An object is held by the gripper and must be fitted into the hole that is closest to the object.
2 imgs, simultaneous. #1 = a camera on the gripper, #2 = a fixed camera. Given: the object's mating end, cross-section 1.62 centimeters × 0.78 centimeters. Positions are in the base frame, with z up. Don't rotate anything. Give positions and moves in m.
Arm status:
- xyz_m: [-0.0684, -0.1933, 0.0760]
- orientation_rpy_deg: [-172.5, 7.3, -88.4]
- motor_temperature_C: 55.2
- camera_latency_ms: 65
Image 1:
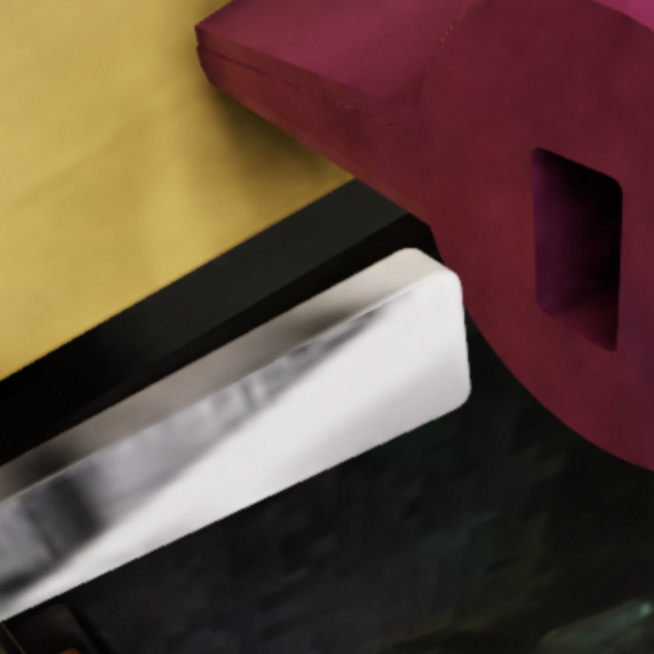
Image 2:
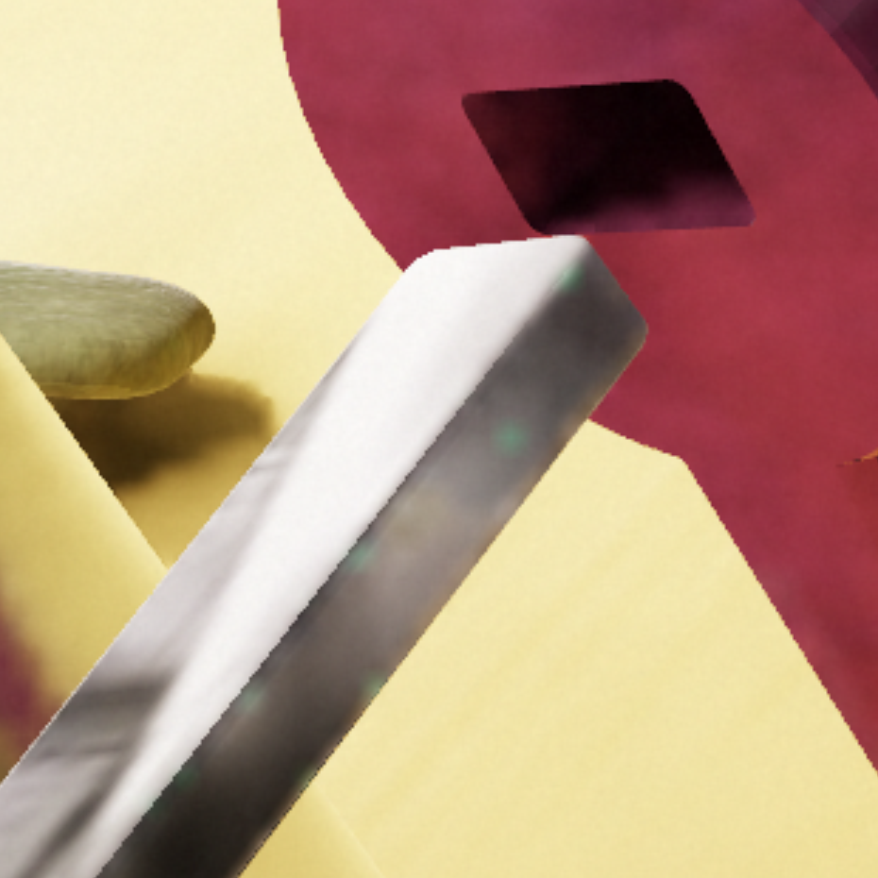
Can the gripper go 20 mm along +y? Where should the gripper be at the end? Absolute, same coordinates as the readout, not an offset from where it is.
[-0.0684, -0.1733, 0.0760]
